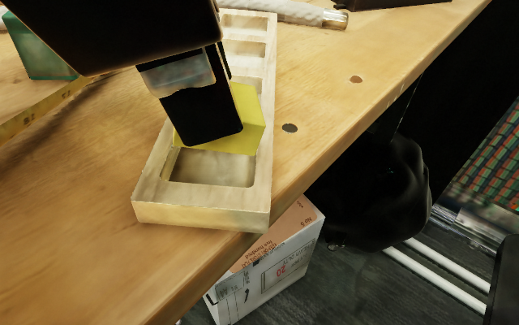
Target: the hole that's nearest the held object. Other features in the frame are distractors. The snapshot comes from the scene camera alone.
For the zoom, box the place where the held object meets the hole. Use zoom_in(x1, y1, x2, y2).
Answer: zoom_in(120, 80, 280, 240)
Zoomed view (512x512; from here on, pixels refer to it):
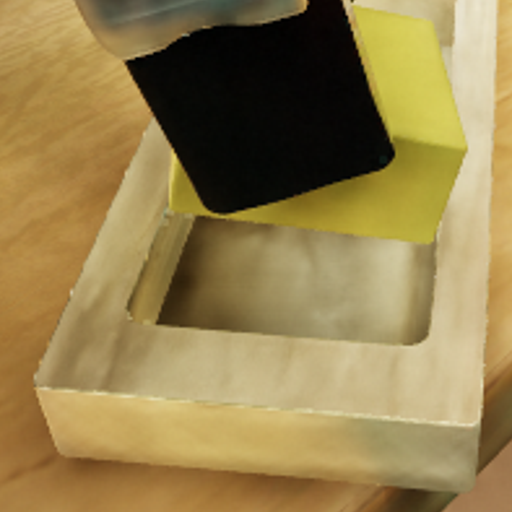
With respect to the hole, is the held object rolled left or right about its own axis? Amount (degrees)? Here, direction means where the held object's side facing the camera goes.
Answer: 13.0° right
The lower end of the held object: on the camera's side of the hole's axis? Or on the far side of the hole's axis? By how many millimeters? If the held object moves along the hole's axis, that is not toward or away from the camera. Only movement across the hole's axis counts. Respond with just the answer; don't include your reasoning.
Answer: 0.5 mm to the camera's side
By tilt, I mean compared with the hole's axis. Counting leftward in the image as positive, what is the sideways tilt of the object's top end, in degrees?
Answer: -14.3°
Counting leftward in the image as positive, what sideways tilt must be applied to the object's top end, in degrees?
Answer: 14.3°
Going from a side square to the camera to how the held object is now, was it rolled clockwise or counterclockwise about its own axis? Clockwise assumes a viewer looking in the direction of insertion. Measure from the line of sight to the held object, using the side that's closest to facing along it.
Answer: Counterclockwise
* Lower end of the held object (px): (299, 158)
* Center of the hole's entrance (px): (300, 231)
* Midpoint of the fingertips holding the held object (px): (302, 90)
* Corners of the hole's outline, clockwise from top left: (196, 133), (446, 157), (428, 350), (120, 322)
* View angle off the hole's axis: 47.8°
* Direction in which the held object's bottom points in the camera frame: [-0.31, 0.71, 0.63]
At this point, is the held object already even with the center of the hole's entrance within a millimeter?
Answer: No
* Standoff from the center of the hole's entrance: 13.2 mm
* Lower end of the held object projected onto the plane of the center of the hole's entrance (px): (302, 233)
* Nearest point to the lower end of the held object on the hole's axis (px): (297, 155)
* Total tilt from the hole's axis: 14.3°
